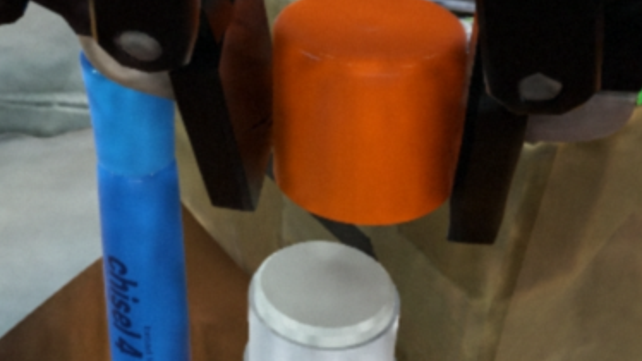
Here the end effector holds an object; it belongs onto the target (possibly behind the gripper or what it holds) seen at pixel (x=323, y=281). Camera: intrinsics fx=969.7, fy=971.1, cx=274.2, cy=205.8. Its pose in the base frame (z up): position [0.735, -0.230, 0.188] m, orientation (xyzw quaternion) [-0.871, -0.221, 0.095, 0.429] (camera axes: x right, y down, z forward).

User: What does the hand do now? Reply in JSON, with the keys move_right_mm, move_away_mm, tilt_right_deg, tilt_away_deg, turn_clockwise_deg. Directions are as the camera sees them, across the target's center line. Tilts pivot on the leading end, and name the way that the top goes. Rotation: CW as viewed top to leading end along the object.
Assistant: {"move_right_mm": -4.6, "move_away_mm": -5.6, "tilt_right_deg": 1, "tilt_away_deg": -3, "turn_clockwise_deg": 0}

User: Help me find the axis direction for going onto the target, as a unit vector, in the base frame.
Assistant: [0.00, 0.00, -1.00]

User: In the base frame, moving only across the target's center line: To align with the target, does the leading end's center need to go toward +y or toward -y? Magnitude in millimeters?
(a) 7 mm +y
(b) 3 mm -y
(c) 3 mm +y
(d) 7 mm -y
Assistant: d

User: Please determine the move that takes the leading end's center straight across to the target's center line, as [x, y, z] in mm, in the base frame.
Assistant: [-2.3, -6.9, 0.0]

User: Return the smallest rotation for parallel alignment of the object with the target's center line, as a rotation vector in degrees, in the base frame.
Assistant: [2, 2, 0]

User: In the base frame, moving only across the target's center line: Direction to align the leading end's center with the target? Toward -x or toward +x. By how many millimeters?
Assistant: -x, 2 mm

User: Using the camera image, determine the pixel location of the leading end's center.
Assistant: [362, 174]

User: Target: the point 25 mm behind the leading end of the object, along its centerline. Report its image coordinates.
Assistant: [374, 24]

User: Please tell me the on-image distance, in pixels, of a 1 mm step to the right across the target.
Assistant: 6.2

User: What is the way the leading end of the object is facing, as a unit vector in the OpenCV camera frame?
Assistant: [-0.01, 0.82, 0.57]

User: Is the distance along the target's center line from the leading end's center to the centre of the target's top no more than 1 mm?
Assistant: no

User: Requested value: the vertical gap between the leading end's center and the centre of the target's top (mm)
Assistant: 18 mm

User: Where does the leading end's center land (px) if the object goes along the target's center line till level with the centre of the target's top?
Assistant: [354, 261]
